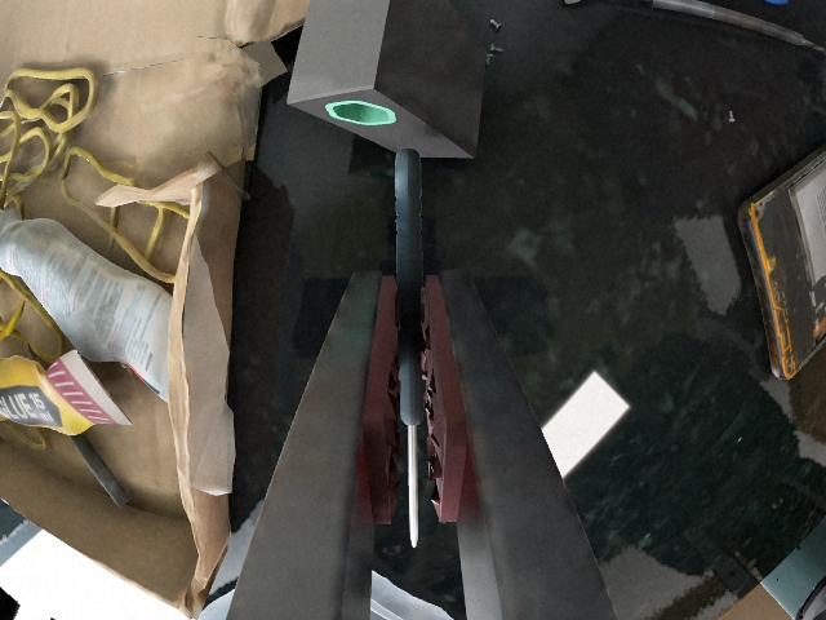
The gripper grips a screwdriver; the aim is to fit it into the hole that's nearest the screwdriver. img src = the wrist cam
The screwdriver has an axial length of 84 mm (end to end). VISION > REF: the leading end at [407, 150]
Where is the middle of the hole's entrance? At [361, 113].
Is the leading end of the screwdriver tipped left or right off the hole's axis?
Left

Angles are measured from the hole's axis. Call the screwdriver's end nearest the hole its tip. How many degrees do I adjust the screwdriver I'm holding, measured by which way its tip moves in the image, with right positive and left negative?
8°

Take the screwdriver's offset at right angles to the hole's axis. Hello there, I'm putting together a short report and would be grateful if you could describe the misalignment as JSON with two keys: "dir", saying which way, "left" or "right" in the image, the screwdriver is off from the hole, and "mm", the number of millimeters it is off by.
{"dir": "right", "mm": 9.4}

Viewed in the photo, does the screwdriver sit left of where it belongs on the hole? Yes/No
No

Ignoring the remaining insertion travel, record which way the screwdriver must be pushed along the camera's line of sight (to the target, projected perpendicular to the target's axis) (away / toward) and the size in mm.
Toward, 2.6 mm

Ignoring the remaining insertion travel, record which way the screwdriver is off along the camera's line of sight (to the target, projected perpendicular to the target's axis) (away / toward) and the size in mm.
Away, 2.6 mm

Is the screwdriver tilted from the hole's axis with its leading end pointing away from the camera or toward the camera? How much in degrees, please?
3° away
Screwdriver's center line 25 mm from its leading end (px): [409, 284]
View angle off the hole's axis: 72°
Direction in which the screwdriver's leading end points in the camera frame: [-0.01, -0.99, -0.12]
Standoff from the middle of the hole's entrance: 0.0052 m
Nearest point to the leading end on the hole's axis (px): [356, 140]
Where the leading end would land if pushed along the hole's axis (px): [411, 124]
